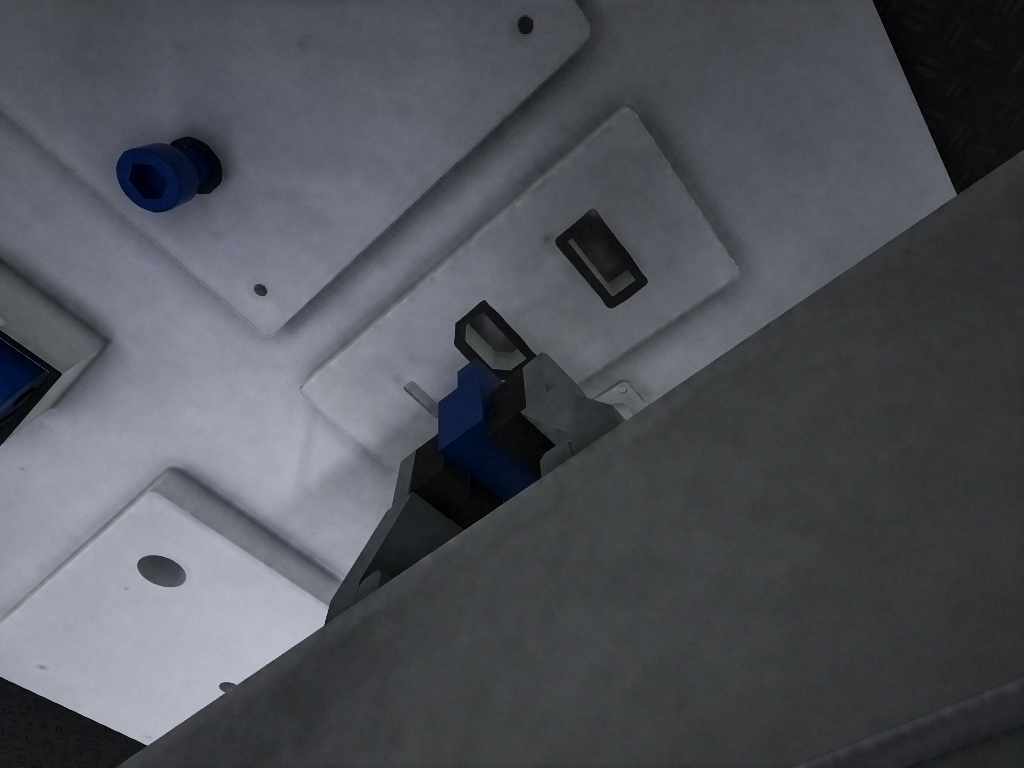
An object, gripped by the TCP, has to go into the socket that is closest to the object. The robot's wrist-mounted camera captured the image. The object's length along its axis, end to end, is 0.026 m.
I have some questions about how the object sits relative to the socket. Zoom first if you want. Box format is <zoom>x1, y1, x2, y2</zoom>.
<zoom>350, 230, 620, 500</zoom>
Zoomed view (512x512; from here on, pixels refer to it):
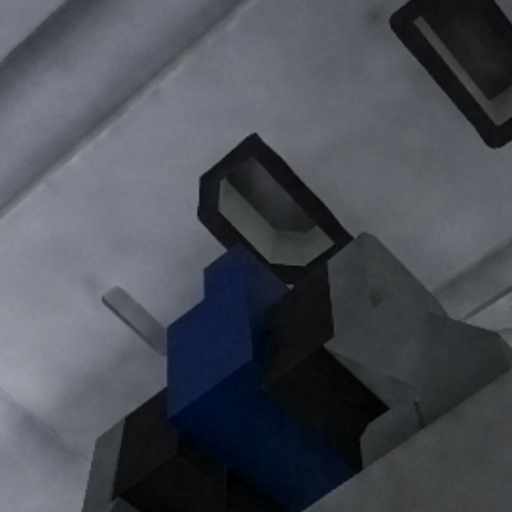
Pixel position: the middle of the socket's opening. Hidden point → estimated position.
[269, 221]
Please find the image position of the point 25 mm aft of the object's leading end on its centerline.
[275, 436]
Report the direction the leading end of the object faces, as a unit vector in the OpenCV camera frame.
[-0.11, -0.58, 0.81]
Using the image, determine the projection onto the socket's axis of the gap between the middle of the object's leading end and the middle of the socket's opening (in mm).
22.0 mm
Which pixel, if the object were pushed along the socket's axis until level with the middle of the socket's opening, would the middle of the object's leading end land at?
[270, 219]
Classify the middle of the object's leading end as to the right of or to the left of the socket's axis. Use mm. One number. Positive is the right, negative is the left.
0.1
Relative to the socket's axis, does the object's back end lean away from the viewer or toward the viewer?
away
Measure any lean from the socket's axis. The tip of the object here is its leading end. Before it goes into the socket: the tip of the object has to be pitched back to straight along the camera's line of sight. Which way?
Away from the lens
